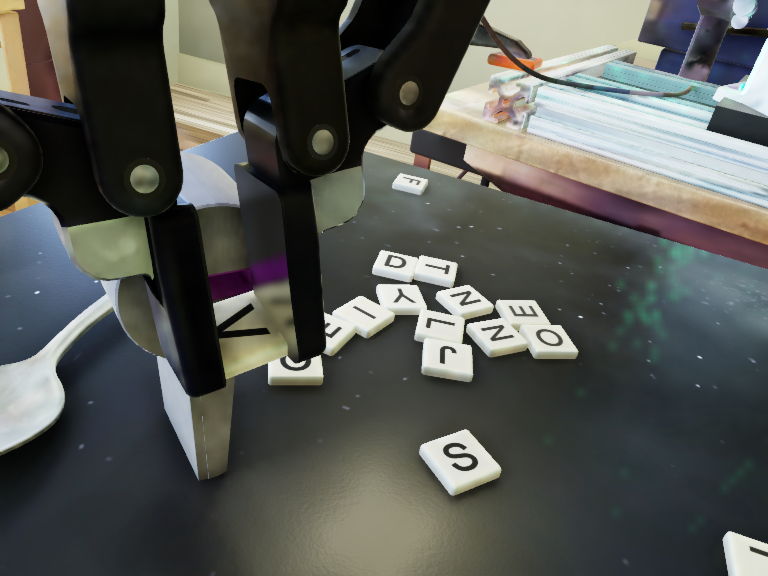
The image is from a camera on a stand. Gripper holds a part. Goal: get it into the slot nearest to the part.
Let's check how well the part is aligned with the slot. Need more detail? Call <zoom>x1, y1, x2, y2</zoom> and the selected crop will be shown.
<zoom>130, 260, 310, 440</zoom>
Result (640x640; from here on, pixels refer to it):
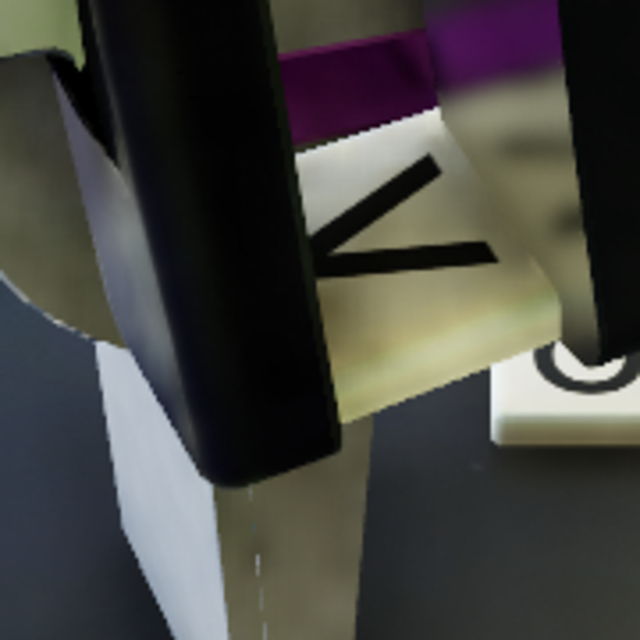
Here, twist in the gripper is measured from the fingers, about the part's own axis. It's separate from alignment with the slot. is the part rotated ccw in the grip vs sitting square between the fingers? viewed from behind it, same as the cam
yes
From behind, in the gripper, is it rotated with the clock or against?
against
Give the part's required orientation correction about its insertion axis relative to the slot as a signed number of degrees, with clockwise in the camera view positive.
9°
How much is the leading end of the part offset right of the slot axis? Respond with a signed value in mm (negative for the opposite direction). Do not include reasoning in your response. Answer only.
-0.7
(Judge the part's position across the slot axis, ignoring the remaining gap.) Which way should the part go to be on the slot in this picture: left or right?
right
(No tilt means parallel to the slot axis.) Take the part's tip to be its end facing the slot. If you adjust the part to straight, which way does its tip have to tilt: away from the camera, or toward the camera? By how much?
Away from the camera, 7 degrees
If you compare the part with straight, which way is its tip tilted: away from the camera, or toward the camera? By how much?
Toward the camera, 7 degrees
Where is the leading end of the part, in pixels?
(322, 164)
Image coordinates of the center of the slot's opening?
(291, 99)
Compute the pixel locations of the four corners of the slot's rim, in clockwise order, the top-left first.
(124, 88), (444, 30), (441, 109), (129, 172)
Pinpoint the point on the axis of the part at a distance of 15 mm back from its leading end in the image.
(417, 325)
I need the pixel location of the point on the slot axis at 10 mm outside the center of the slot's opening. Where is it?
(348, 181)
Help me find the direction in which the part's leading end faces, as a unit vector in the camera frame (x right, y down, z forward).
[-0.52, -0.60, 0.60]
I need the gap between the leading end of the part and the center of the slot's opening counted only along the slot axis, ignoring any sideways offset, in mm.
7.0 mm
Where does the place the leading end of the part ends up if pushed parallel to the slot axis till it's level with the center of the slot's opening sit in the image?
(283, 107)
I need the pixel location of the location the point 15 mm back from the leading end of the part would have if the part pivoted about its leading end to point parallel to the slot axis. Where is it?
(417, 300)
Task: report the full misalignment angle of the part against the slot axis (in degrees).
7°
